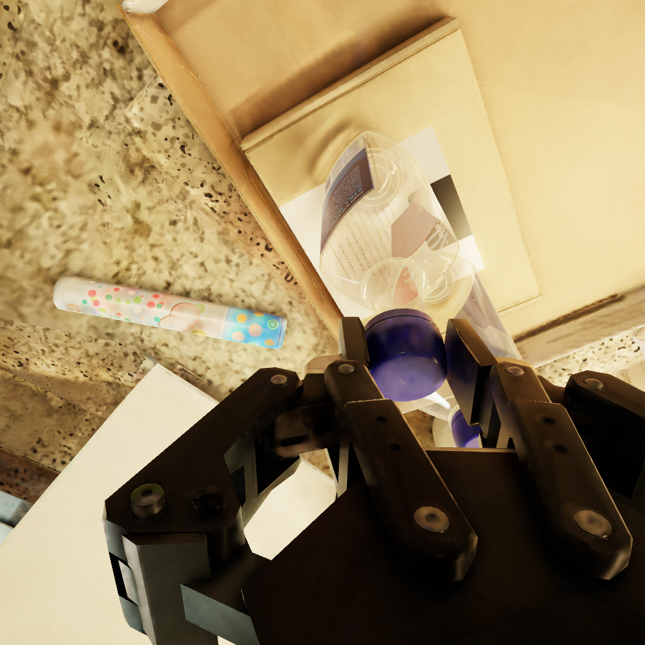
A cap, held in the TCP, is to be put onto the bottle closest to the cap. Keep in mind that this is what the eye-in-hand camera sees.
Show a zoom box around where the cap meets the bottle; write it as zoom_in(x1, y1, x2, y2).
zoom_in(330, 220, 500, 390)
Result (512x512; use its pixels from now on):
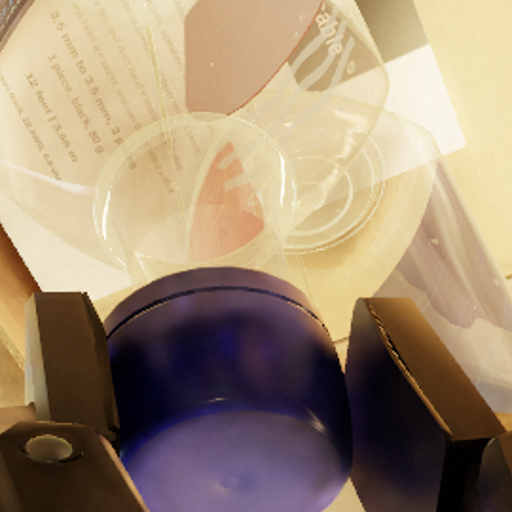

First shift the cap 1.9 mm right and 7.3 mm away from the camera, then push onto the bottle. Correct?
No. Tilt the cap's rear end 9° toward the camera, pivoting on its leading end. Then make that move, and push it straight on.

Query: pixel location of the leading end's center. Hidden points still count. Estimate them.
(207, 347)

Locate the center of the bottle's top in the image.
(207, 272)

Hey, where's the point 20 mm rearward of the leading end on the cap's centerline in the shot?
(228, 470)

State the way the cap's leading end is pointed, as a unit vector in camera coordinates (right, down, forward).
[0.00, -0.70, 0.71]

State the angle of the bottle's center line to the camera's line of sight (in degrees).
35°

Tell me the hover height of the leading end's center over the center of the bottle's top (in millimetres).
27.1 mm

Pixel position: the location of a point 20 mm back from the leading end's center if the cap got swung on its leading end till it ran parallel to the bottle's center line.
(227, 451)

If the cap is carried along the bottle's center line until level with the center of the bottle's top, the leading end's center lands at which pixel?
(186, 233)

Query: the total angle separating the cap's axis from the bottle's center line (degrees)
9°
